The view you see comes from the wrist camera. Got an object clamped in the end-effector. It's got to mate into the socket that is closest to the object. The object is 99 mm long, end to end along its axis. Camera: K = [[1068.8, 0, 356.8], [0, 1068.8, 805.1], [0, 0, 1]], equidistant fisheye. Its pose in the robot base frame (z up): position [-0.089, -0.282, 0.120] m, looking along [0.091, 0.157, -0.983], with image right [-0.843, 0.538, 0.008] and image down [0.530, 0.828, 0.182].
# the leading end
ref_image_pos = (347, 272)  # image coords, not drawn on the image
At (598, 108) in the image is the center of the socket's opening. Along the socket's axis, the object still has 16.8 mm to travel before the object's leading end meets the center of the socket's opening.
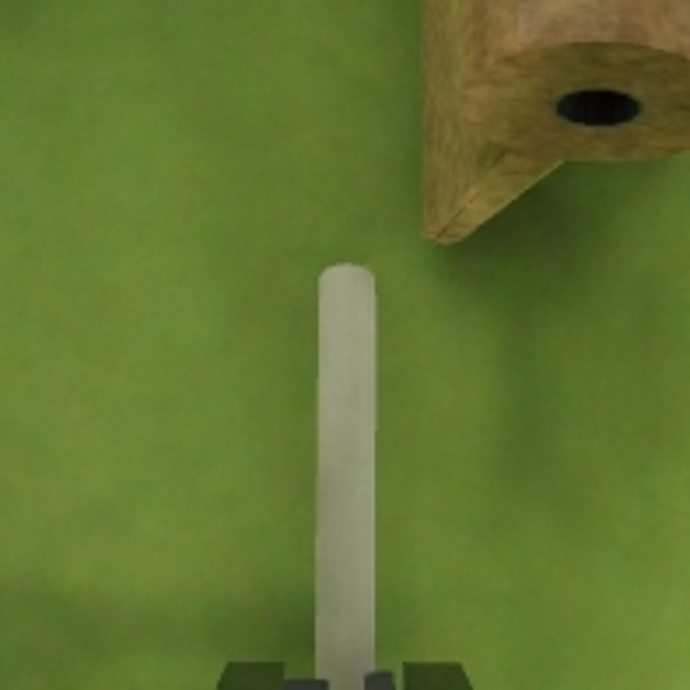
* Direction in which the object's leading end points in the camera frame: [0.00, -1.00, -0.09]
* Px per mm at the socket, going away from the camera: 5.3
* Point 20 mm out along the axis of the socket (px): (604, 329)
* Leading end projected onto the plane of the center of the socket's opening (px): (350, 85)
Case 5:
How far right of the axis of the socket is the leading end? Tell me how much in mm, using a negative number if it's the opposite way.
-20
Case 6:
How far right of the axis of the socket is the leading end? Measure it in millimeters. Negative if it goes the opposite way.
-20
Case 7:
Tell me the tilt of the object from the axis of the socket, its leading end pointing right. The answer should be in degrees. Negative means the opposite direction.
-1.2
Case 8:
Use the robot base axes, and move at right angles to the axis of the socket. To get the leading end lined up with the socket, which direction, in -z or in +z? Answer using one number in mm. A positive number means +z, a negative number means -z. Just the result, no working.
-2
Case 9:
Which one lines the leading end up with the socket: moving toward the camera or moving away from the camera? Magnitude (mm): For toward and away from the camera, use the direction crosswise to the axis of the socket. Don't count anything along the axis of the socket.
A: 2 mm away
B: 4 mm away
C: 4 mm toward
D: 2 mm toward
B
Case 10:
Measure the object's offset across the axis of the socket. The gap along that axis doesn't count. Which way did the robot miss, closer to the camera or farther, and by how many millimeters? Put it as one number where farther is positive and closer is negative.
-4 mm
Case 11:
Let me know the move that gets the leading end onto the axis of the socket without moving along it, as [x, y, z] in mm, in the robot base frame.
[-16.9, 11.1, -1.5]
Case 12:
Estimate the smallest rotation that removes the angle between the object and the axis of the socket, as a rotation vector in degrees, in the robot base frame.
[-5, 3, -1]
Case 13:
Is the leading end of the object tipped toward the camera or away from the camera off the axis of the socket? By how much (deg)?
Away, 5.5 degrees
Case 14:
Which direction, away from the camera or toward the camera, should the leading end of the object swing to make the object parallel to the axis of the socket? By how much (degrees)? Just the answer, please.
Toward, 5.5 degrees
